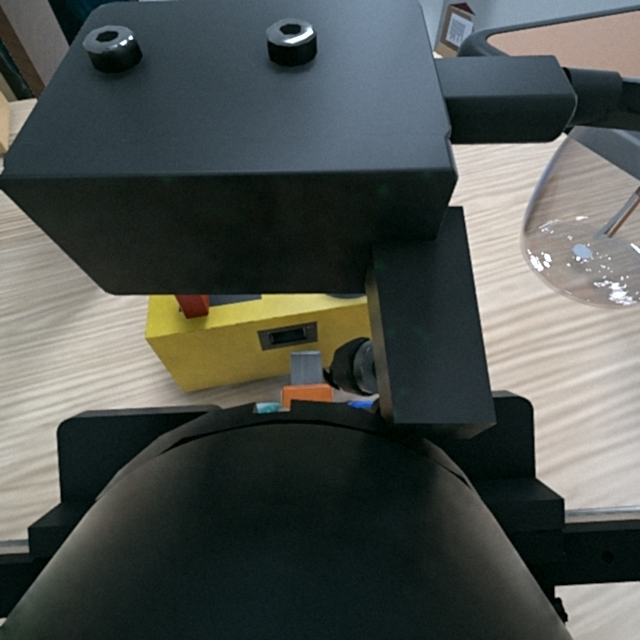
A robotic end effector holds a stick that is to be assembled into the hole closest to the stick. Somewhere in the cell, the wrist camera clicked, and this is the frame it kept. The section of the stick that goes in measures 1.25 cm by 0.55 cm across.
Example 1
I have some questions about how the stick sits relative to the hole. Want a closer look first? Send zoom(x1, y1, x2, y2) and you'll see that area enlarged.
zoom(250, 310, 350, 410)
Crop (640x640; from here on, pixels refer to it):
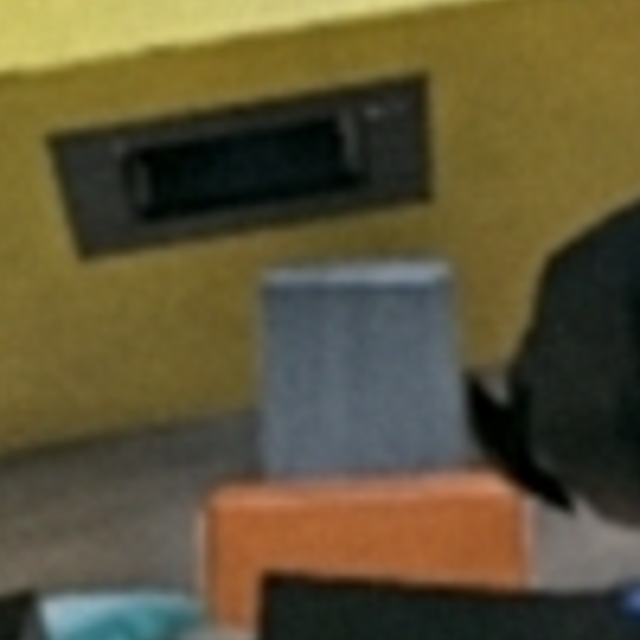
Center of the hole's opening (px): (247, 169)
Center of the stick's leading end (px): (356, 267)
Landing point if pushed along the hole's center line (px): (341, 191)
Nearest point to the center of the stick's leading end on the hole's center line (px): (261, 247)
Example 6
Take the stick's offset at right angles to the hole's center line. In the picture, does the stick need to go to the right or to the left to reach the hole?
It needs to go to the left.
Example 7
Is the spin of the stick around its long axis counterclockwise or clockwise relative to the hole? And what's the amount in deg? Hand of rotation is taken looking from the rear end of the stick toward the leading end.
1.9 degrees counterclockwise
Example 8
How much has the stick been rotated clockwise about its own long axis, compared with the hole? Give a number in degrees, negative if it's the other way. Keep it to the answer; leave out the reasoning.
-1.9
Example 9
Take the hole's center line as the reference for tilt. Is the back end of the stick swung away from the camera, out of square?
Yes
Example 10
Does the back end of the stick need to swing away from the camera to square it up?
No
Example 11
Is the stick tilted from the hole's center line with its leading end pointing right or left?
Right
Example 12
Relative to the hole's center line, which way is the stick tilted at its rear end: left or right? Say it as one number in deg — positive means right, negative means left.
-8.6
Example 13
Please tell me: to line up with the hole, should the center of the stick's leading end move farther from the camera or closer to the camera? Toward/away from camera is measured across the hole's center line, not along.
Closer
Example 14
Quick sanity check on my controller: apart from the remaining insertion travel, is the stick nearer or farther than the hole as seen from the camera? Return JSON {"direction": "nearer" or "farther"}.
{"direction": "farther"}
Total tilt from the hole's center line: 21.6 degrees
